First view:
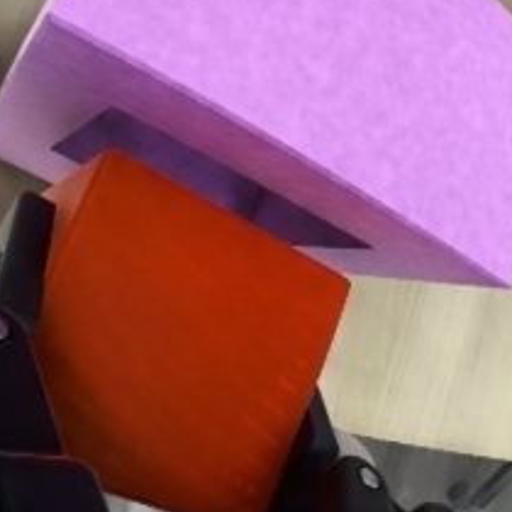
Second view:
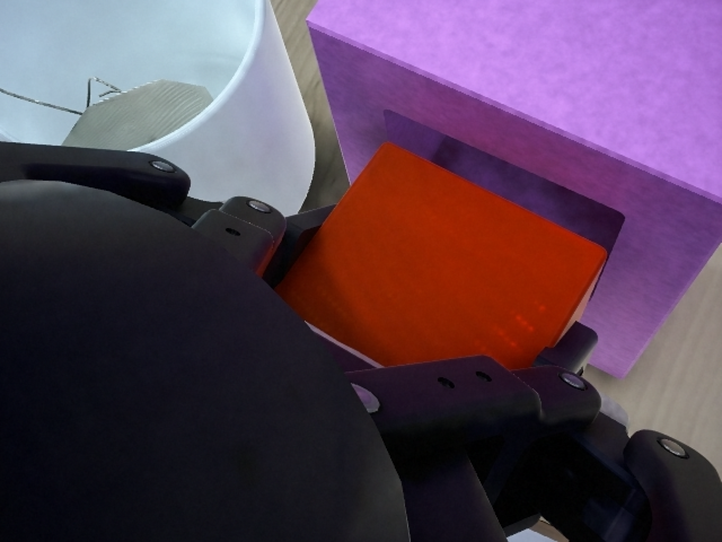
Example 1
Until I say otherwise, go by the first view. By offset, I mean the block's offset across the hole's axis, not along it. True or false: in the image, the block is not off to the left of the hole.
True

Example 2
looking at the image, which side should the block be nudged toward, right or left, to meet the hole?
left

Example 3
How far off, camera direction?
3 mm too far from the camera.

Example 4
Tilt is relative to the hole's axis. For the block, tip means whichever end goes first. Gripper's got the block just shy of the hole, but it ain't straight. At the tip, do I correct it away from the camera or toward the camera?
Toward

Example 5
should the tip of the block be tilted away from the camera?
no
